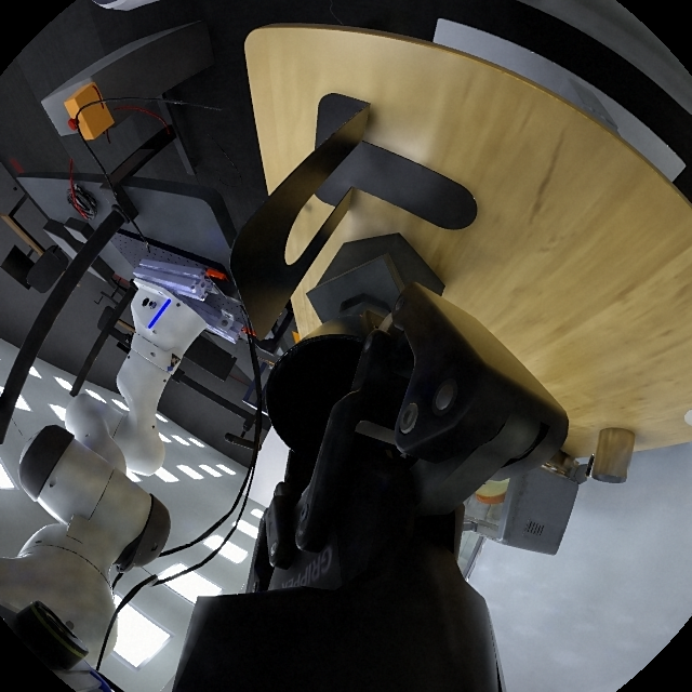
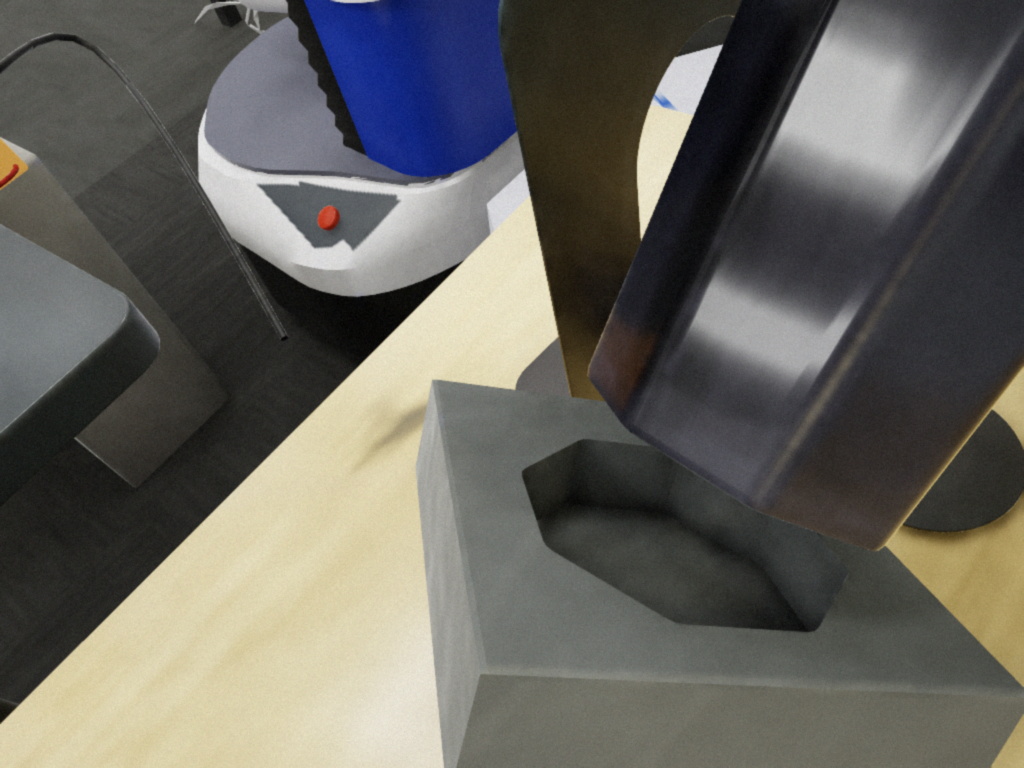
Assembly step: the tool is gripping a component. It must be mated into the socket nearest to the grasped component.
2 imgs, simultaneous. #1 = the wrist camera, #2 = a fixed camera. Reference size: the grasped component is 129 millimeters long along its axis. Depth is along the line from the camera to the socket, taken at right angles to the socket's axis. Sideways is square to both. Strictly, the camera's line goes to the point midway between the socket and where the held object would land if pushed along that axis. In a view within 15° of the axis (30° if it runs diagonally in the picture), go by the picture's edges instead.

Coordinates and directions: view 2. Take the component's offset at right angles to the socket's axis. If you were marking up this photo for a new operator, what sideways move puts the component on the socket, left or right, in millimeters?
Left, 4.5 mm
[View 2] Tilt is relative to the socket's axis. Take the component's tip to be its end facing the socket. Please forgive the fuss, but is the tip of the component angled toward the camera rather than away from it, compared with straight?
Yes
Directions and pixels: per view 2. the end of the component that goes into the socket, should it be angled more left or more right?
right
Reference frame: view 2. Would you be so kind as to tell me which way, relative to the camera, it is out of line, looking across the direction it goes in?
Toward the camera
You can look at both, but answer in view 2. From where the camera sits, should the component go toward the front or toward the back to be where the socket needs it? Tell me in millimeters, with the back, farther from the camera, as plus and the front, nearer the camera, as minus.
+0.9 mm
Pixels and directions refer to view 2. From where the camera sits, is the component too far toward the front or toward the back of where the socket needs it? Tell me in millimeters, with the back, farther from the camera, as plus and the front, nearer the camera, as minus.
-0.9 mm
